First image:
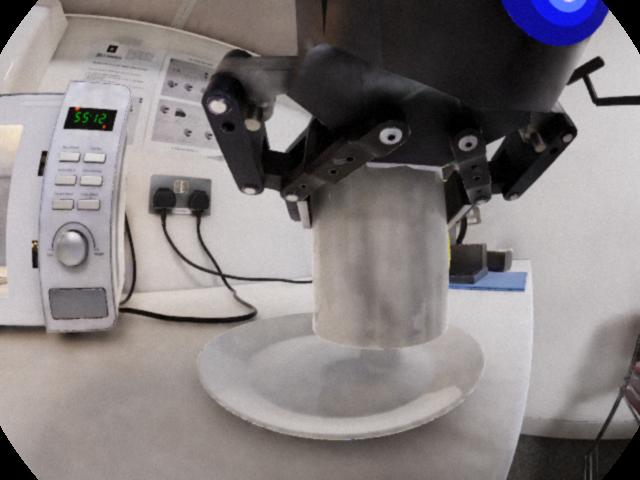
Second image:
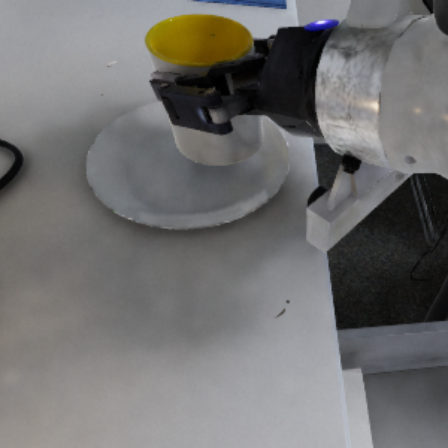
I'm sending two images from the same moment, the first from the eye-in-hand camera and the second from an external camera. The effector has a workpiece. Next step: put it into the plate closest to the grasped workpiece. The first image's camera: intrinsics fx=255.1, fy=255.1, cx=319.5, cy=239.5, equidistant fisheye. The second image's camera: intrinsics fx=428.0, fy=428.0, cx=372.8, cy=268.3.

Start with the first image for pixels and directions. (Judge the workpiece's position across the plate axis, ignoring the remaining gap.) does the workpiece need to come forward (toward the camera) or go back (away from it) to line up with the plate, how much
back, 13.2 mm
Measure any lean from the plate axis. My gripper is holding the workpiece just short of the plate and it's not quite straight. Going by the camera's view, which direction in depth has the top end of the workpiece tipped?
Away from the camera
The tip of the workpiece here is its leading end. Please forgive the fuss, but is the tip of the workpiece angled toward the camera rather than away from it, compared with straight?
Yes
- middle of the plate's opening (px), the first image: (341, 343)
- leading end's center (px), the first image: (380, 327)
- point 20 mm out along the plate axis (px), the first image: (340, 316)
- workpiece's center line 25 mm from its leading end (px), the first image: (380, 286)
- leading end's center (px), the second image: (221, 138)
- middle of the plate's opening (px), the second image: (193, 154)
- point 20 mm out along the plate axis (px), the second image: (189, 138)
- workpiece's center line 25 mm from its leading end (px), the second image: (216, 115)
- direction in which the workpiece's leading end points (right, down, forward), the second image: [-0.11, 0.59, 0.80]
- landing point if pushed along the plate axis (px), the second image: (223, 151)
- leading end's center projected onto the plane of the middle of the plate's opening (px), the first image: (379, 351)
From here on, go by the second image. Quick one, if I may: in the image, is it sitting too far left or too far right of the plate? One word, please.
right
